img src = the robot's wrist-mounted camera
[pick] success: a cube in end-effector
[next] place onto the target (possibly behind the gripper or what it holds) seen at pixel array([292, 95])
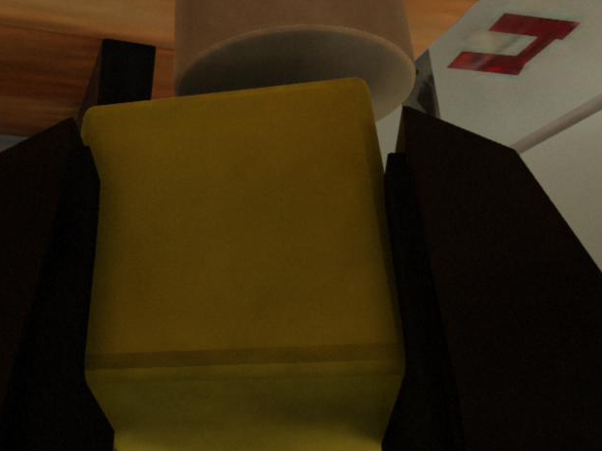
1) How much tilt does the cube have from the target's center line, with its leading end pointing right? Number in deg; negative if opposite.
0
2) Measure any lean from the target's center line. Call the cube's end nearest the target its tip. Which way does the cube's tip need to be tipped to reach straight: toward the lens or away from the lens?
Toward the lens, by 12°.
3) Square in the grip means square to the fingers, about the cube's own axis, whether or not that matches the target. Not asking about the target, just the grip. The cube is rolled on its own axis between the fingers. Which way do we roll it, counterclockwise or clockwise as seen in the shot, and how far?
Clockwise, 5°
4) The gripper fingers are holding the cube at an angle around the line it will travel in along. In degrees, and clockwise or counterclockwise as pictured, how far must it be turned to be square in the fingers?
5 degrees, clockwise
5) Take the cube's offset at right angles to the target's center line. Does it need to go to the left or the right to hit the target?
right
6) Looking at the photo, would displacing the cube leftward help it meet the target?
No
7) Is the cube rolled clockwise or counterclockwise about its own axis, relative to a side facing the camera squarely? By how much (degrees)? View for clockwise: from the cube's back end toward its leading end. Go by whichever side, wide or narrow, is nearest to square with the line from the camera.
counterclockwise, 7 degrees
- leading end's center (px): (239,170)
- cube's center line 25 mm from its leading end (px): (245,389)
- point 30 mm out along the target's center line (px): (310,355)
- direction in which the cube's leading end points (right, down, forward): [0.05, -0.76, 0.65]
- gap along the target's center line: 9 mm
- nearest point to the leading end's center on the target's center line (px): (297,167)
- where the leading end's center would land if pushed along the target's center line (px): (237,98)
